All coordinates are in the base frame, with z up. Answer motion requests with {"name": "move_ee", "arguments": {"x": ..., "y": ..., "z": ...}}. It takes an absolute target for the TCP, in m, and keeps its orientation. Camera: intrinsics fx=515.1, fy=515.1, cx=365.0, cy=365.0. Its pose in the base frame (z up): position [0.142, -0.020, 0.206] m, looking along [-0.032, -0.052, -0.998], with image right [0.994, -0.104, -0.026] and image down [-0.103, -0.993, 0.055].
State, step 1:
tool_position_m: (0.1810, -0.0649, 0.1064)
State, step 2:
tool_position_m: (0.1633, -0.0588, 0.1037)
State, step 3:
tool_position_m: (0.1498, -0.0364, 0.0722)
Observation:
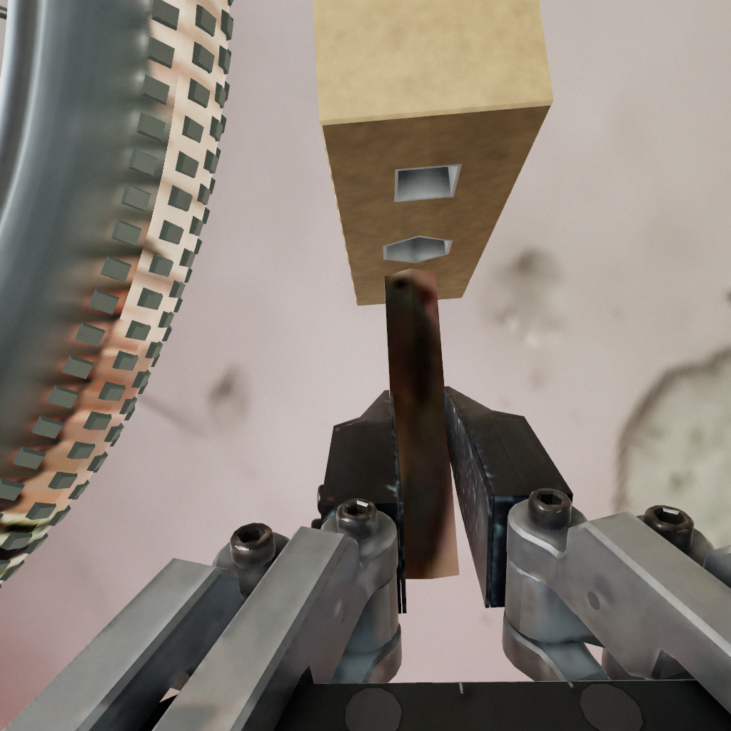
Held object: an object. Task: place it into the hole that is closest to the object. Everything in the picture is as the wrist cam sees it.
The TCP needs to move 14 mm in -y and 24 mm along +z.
{"name": "move_ee", "arguments": {"x": 0.1498, "y": -0.0504, "z": 0.0962}}
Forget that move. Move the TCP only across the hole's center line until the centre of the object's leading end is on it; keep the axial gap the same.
{"name": "move_ee", "arguments": {"x": 0.1525, "y": -0.0364, "z": 0.0726}}
